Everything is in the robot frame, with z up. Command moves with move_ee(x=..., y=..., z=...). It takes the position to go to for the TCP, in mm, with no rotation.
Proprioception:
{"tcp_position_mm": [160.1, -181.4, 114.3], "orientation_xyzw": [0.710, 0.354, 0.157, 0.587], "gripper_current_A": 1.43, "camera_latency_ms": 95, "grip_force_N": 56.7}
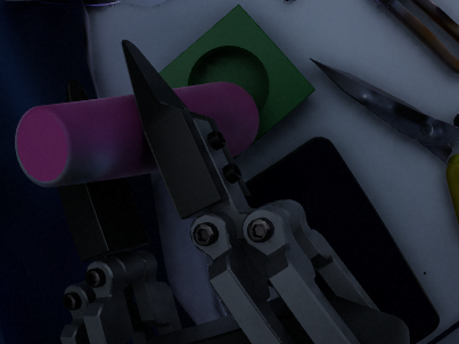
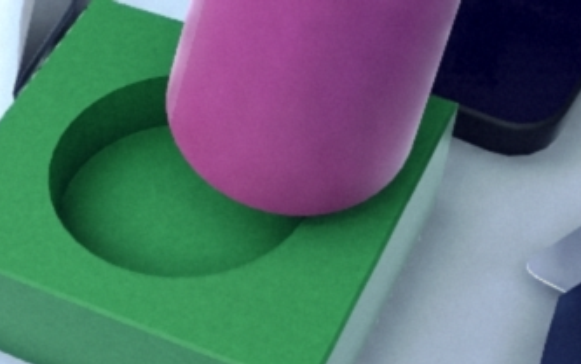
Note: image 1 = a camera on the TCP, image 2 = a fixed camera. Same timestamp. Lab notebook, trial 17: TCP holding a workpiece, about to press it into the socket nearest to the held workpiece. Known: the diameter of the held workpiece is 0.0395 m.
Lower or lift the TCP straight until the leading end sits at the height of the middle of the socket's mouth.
move_ee(x=160.1, y=-181.4, z=105.8)
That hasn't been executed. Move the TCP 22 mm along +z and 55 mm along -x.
move_ee(x=105.1, y=-181.4, z=136.3)
